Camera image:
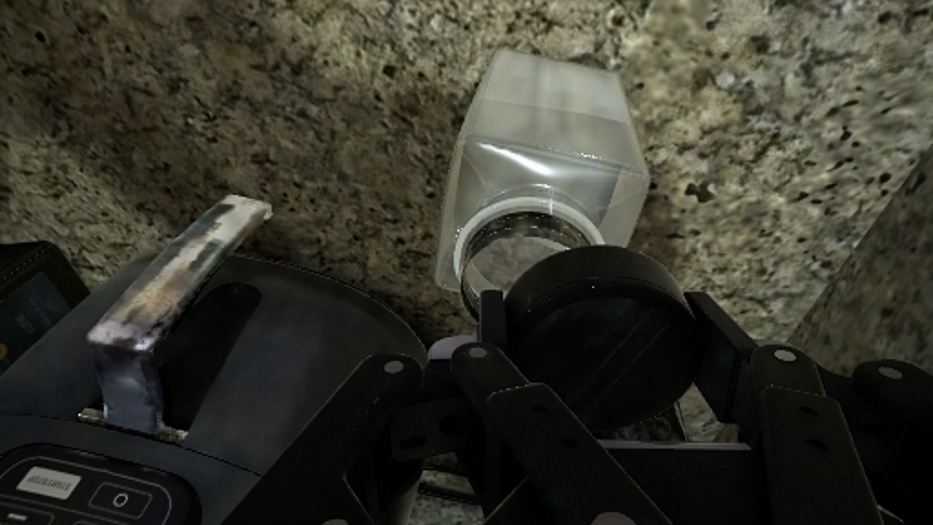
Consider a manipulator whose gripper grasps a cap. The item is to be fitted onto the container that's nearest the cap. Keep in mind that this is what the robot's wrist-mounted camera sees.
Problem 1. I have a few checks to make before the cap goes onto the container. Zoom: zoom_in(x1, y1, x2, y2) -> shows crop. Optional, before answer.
zoom_in(410, 115, 820, 525)
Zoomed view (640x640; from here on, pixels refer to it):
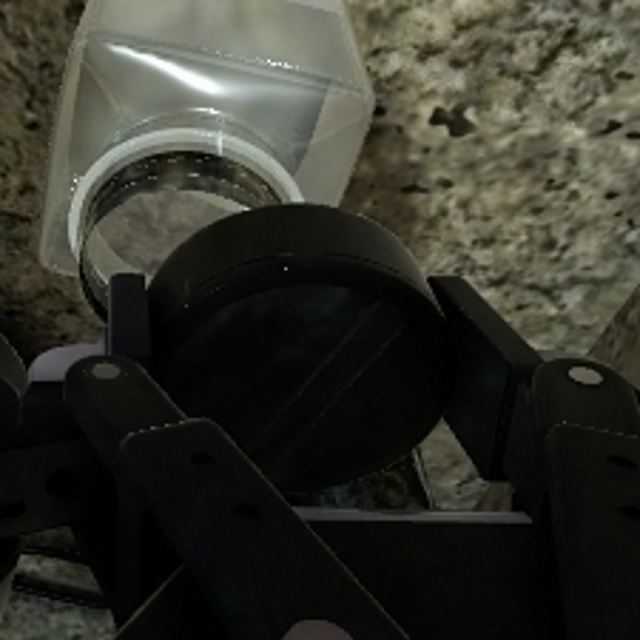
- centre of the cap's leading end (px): [280, 321]
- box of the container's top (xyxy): [73, 184, 297, 360]
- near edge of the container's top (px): [180, 182]
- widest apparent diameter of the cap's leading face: 288 px
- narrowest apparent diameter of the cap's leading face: 219 px
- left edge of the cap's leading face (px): [139, 327]
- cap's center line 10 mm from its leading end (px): [289, 356]
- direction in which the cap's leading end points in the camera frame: [0.04, -0.54, 0.84]
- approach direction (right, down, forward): [0.14, -0.57, 0.81]
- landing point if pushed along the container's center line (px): [277, 265]
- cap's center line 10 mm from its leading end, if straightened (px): [283, 357]
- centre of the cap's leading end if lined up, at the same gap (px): [178, 334]
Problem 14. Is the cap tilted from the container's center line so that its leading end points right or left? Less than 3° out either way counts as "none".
left
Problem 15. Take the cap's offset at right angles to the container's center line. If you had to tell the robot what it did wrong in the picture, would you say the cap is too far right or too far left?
I'd say it's too far right.
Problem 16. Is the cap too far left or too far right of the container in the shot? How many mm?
Right, 19.9 mm
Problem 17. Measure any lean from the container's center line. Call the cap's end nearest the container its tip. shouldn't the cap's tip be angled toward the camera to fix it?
yes
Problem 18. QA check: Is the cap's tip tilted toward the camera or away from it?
The tip is tilted 2° away from the camera.
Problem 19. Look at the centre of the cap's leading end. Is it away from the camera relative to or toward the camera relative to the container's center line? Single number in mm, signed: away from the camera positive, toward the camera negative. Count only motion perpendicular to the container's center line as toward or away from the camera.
-4.1
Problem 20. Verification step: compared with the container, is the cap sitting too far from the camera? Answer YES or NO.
NO
